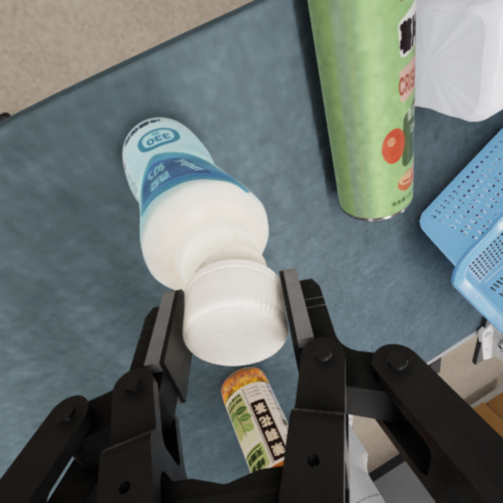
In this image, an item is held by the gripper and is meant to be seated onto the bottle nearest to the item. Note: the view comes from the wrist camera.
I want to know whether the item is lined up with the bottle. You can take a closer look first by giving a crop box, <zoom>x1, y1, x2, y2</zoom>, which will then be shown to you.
<zoom>170, 190, 320, 340</zoom>
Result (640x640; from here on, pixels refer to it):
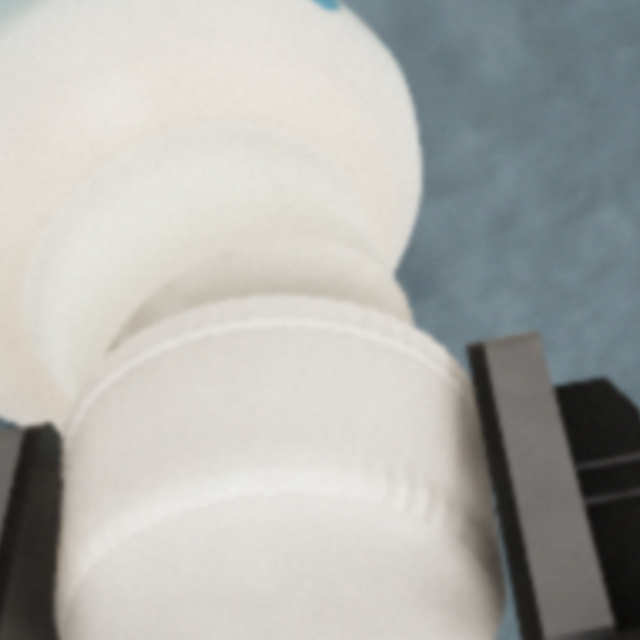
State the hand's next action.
Tilt the item's back end 19.2 deg right, pivoting on its leading end. Shift the item 1.6 mm right and 0.8 mm to the far side. Then slide it straight on.
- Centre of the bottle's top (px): (258, 382)
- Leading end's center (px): (276, 448)
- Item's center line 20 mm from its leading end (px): (283, 624)
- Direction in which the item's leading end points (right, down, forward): [-0.07, -0.66, 0.75]
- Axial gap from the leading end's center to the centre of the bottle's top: 9.9 mm
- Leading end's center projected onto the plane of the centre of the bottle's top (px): (242, 385)
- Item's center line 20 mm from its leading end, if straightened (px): (356, 596)
